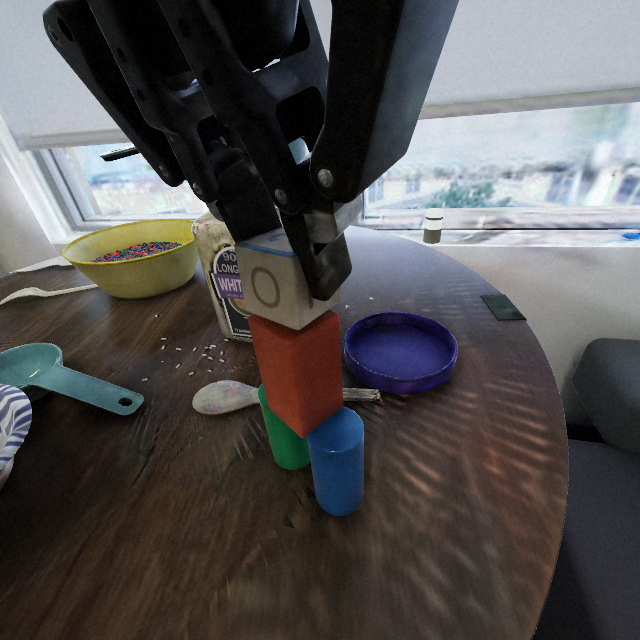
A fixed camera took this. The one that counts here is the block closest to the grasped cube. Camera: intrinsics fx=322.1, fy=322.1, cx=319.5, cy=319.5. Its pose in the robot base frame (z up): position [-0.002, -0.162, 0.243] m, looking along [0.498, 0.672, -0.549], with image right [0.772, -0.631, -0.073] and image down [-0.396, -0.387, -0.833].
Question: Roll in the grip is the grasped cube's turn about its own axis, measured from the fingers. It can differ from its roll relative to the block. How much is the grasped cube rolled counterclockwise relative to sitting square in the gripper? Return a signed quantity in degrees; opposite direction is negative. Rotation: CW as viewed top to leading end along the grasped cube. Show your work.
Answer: Across its leading end, its midline runs from (269, 298) to (322, 315)
Square in the fingers, that would run from (270, 297) to (320, 316)
So it's rolled about 3° counterclockwise
Final answer: 3
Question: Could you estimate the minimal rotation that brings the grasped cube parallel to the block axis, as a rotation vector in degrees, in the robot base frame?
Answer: [1, -3, 0]
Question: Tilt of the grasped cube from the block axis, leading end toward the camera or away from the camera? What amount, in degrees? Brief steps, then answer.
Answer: Leading end at (294, 306)
30 mm back along its center line: (287, 239)
If it were straight, that would be at (285, 241)
The difference has a component of 1.1 px away from the camera
At about 0.85 px/mm, that's 1.1 / 0.85 = 1.3 mm
Its top leans asin(1.3 / 30) = 2° that way, so its leading end points toward the camera
Final answer: Toward, 2 degrees
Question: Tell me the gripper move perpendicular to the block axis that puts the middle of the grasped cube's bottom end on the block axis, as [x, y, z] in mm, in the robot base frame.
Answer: [-2.5, -1.5, 0.0]
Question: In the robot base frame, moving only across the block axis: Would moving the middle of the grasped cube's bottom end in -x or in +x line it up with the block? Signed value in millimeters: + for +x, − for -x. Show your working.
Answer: Move right ≈ -1.4 mm, along [0.86, -0.52, 0.00]
Move away from the camera ≈ -2.6 mm, along [0.52, 0.86, 0.00]
x: -1.4 × 0.86 + -2.6 × 0.52 = -2.6 mm
Final answer: -2.6
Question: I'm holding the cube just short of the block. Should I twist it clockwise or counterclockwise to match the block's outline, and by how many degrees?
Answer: Clockwise, 11 degrees.
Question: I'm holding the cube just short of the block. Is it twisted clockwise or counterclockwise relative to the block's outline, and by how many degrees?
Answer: Counterclockwise, 11 degrees.
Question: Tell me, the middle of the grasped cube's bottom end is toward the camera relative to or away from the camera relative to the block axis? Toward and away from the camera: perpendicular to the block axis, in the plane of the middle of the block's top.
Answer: Away
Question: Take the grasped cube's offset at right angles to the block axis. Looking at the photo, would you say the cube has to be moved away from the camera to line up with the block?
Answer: No
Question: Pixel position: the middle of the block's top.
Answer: (292, 314)
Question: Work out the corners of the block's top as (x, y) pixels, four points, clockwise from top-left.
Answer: (245, 316), (297, 291), (340, 312), (286, 344)
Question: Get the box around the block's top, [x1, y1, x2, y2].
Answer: [245, 291, 340, 344]
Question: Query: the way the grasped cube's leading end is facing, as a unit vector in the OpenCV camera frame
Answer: [0.05, 0.86, 0.51]
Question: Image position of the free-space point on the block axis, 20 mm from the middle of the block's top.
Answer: (286, 273)
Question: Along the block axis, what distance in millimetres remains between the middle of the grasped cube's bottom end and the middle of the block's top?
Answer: 2.4 mm
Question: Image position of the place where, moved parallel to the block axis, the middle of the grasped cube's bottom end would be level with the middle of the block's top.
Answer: (295, 311)
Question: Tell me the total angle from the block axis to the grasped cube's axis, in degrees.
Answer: 3 degrees
